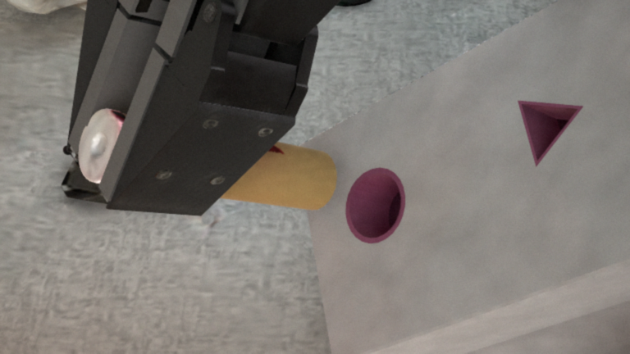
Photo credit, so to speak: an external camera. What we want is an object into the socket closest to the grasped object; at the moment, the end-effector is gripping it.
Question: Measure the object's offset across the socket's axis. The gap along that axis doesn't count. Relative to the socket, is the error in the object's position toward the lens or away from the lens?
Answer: Away from the lens
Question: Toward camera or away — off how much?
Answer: 9.8 mm away from the camera.
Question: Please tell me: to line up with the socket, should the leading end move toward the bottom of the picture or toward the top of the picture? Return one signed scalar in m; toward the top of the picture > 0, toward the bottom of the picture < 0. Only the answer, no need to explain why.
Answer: -0.0030
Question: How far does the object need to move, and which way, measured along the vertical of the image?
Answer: 3.0 mm toward the bottom
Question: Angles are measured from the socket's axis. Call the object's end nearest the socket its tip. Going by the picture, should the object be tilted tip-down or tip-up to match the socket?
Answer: tip-down
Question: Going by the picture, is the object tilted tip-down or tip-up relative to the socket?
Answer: tip-up
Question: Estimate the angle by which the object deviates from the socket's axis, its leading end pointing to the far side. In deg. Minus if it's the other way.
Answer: -1.2
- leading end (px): x=315, y=180
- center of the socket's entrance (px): x=374, y=205
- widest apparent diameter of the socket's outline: 66 px
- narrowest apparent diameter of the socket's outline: 50 px
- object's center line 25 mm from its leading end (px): x=249, y=169
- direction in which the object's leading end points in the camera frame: [0.71, 0.12, 0.69]
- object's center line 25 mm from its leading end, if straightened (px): x=251, y=164
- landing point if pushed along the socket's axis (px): x=352, y=189
